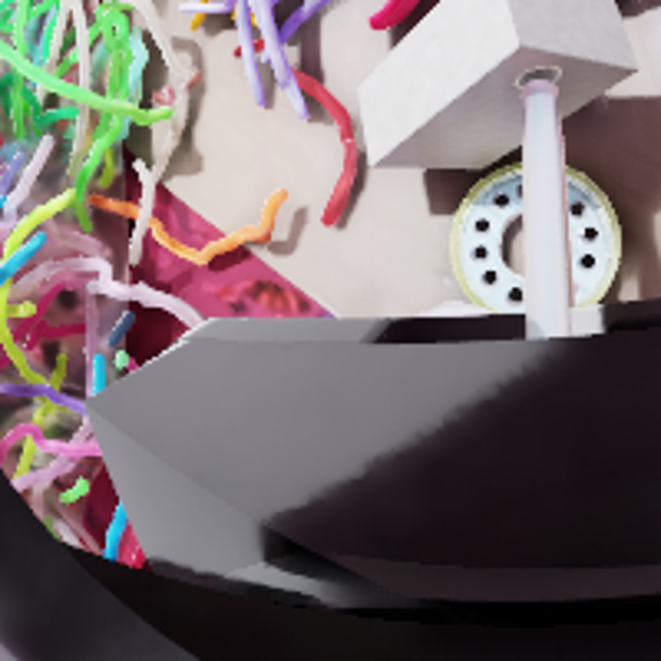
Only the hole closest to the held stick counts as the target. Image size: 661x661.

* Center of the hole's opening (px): (538, 78)
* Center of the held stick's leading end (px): (540, 93)
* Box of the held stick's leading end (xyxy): [521, 79, 558, 107]
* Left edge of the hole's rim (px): (517, 84)
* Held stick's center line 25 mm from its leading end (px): (543, 160)
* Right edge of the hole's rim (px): (559, 72)
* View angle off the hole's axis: 66°
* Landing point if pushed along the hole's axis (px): (537, 84)
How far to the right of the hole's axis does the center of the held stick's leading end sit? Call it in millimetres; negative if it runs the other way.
-0.7
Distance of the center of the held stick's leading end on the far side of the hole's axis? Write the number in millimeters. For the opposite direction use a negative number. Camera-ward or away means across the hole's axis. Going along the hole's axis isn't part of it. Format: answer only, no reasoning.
3.8
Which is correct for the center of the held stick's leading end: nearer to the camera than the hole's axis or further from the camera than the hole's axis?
Further
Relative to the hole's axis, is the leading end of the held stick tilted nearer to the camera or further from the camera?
Further
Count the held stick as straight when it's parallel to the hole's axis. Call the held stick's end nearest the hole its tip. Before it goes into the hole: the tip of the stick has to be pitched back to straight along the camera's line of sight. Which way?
Toward the lens
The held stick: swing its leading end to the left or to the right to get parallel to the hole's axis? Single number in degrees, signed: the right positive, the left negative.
-8
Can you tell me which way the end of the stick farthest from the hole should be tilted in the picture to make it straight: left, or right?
Right
